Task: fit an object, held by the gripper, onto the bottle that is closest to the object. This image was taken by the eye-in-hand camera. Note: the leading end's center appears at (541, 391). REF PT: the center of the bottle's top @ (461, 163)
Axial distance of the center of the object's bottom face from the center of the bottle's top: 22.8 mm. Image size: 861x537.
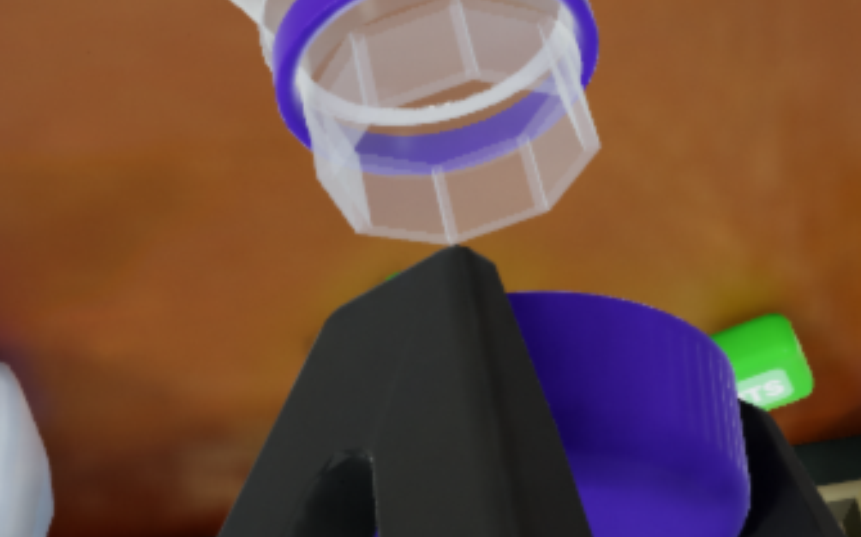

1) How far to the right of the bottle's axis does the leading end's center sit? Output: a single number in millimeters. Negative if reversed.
+2.0
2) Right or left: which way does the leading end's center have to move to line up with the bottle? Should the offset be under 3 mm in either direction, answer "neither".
neither
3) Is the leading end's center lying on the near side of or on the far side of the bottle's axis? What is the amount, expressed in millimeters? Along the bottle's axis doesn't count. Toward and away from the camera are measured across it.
0.3 mm to the near side
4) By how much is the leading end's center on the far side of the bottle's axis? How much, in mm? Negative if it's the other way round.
-0.3
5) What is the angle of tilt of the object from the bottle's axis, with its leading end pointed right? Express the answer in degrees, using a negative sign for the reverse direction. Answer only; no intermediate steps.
+12
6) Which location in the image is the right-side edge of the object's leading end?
(736, 379)
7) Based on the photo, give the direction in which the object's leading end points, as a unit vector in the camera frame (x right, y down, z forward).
[-0.02, -0.77, 0.64]
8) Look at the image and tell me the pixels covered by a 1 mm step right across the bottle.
11.8
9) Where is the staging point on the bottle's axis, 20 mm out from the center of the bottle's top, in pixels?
(509, 367)
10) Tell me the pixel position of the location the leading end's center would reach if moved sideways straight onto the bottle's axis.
(516, 399)
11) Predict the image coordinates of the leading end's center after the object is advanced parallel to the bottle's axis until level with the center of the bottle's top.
(484, 155)
